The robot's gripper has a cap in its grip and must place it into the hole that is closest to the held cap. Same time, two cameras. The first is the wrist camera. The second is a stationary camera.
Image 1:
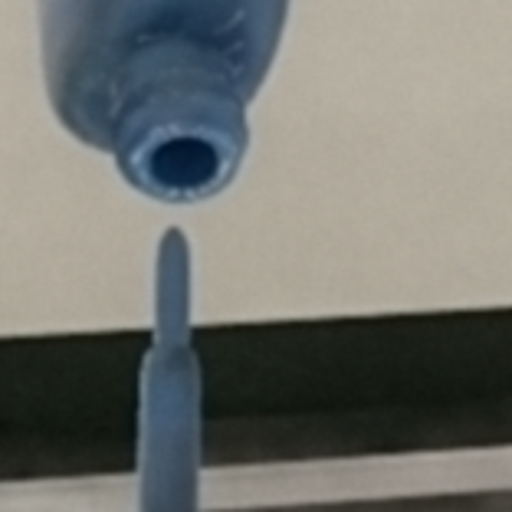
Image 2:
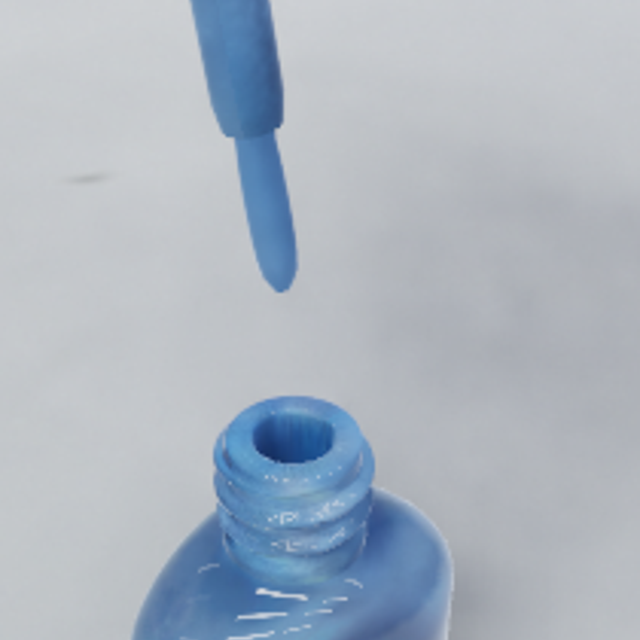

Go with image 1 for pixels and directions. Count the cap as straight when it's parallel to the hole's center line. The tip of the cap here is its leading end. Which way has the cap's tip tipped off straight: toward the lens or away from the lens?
Toward the lens, by 7°.

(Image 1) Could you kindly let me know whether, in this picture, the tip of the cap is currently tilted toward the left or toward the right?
The tip is tilted toward the right.

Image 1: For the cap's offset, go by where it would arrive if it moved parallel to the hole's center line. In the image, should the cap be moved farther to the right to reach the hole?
Yes

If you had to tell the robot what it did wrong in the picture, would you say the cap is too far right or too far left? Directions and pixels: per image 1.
I'd say it's too far left.

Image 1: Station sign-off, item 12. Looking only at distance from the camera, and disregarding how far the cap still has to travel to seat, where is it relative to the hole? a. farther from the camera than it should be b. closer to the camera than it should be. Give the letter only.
b

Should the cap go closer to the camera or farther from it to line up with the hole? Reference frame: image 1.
Farther
